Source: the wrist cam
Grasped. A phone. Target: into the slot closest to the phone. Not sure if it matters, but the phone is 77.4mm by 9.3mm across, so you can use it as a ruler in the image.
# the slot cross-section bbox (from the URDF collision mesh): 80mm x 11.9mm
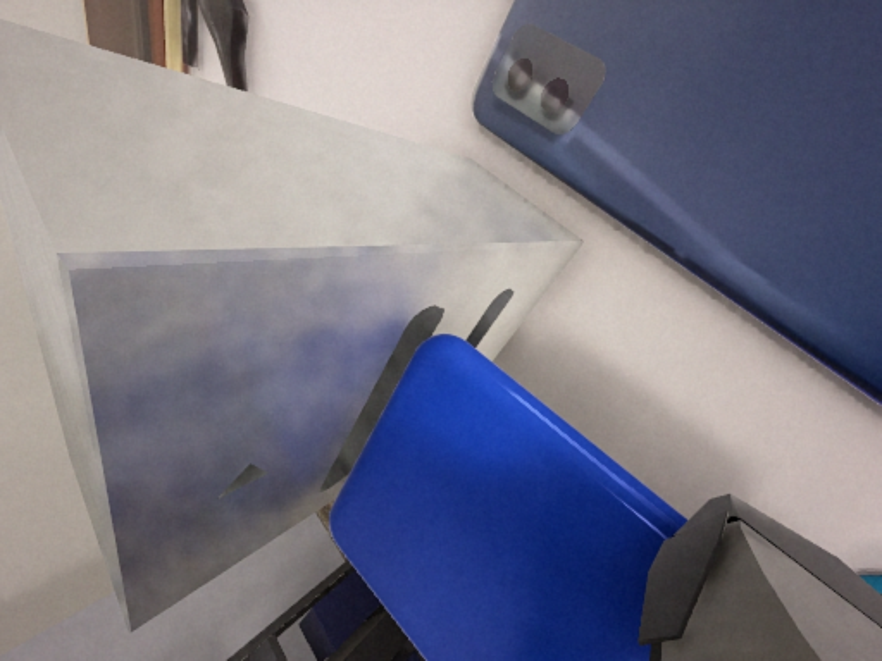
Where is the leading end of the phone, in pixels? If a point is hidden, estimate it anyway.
(371, 435)
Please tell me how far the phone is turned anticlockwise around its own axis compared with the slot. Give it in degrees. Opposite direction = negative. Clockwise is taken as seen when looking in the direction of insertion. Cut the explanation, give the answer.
-7
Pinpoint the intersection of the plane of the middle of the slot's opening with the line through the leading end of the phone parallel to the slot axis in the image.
(362, 423)
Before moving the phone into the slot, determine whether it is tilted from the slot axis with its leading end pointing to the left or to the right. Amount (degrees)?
Left, 6°
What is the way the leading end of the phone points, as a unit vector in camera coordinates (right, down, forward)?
[-0.72, -0.59, 0.35]
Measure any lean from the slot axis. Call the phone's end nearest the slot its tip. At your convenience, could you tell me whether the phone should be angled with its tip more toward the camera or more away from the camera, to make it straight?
Toward
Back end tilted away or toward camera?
toward
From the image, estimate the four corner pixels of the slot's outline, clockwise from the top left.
(414, 310), (451, 301), (346, 477), (315, 496)
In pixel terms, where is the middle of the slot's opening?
(371, 416)
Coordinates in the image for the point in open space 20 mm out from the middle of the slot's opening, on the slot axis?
(417, 477)
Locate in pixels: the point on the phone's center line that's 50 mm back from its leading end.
(525, 599)
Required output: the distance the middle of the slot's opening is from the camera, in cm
10.0 cm
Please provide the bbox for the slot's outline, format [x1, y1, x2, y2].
[315, 301, 451, 496]
